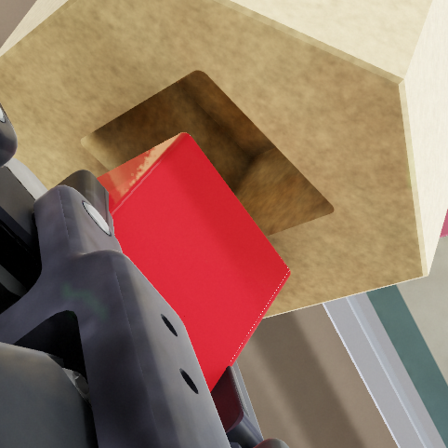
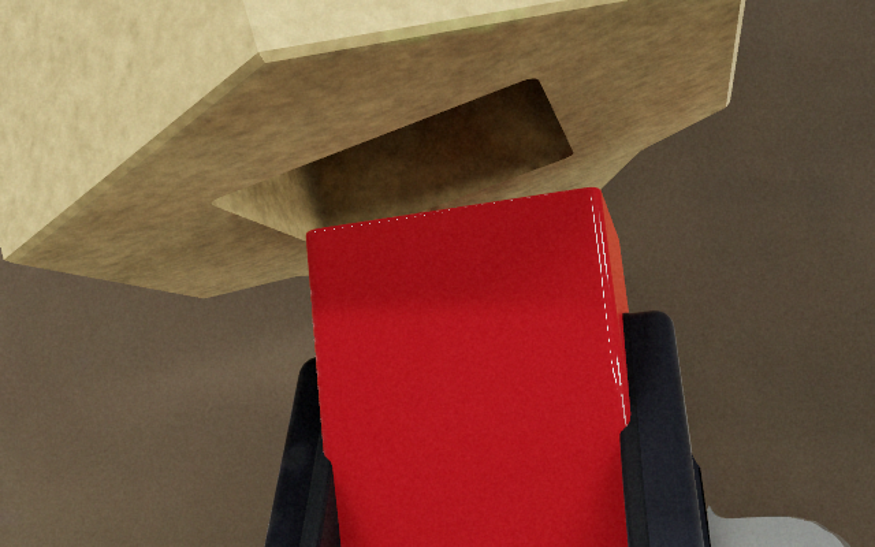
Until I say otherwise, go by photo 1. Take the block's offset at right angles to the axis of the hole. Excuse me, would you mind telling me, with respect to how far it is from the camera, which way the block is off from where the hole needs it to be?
Too far from the camera
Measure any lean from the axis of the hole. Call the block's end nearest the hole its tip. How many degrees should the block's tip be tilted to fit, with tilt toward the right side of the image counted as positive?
-9.4°
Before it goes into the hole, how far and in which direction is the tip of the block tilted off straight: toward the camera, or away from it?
6.9° away from the camera
